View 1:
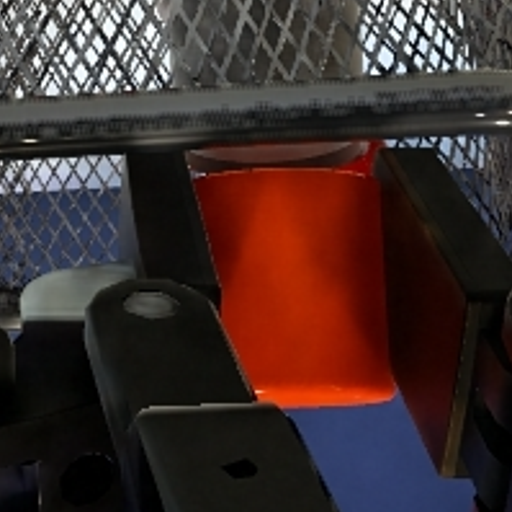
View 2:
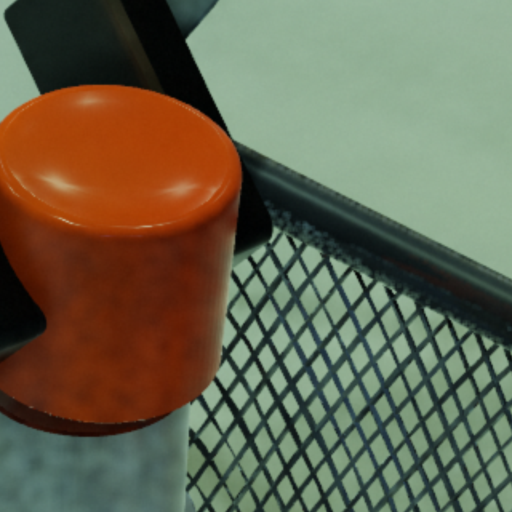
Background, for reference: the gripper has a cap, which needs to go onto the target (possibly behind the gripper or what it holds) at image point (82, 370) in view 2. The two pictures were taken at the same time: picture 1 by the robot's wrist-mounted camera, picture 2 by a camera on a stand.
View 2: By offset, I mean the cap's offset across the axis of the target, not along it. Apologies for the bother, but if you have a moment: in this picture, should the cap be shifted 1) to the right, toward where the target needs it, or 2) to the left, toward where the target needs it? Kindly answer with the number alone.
2
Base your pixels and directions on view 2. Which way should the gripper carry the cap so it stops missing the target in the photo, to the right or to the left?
It should carry it to the left.
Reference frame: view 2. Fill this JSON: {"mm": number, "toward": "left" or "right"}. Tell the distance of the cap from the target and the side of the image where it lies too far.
{"mm": 1, "toward": "right"}
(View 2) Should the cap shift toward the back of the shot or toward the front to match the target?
Toward the back
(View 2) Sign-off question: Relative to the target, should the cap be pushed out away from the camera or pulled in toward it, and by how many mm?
Out away from the camera, 1 mm
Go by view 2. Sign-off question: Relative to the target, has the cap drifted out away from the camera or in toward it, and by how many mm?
In toward the camera, 1 mm
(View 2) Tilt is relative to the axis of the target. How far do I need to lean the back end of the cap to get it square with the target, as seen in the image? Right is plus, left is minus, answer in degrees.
-3°
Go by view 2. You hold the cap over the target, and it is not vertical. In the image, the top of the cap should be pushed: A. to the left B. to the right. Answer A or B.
A
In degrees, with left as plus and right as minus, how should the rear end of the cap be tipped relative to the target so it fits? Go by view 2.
+3°
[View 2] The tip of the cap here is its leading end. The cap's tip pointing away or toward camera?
away
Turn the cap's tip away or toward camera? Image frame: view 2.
toward
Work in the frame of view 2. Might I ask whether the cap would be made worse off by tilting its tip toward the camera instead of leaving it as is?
No
